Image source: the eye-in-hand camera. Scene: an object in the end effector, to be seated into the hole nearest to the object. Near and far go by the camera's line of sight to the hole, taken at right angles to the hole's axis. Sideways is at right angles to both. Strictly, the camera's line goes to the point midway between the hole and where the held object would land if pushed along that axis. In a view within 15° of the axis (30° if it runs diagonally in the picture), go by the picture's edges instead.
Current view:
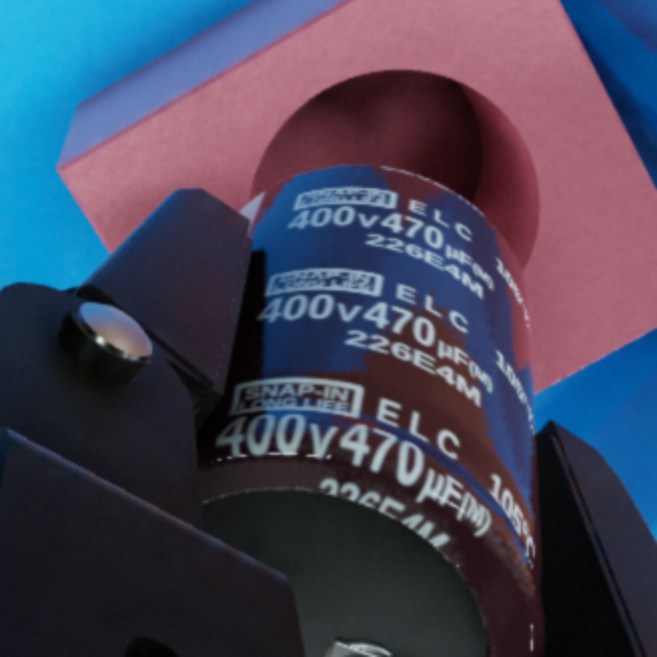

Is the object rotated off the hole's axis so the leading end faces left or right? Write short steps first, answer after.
Leading end at (363, 310)
30 mm back along its center line: (328, 495)
If it were straight, that would be at (421, 440)
The difference has a component of 109.7 px left
At about 13.07 px/mm, that's 109.7 / 13.07 = 8.4 mm
Its tail end leans asin(8.4 / 30) = 16° that way, so its leading end points right
=> right
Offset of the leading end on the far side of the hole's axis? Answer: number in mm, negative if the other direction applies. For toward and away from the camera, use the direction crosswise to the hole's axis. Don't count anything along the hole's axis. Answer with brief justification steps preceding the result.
Leading end at (363, 310), hole at (394, 215)
Gap along the axis ≈ 19.5 mm
Pushed straight in, it lands at (338, 253)
Its miss has a component of 6.9 px farther from the camera
Scale that way ≈ 8.59 px/mm
Offset = 6.9 / 8.59 = 0.8 mm
=> +0.8
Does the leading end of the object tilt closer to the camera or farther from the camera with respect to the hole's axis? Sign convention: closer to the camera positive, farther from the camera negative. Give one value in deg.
+2
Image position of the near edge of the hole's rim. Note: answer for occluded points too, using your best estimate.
(326, 88)
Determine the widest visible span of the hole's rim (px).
295
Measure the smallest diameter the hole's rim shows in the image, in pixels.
278
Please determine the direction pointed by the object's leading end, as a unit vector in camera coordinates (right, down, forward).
[0.18, -0.40, 0.90]
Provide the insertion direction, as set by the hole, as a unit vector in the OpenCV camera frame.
[-0.05, -0.24, 0.97]
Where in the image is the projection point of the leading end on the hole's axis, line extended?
(428, 267)
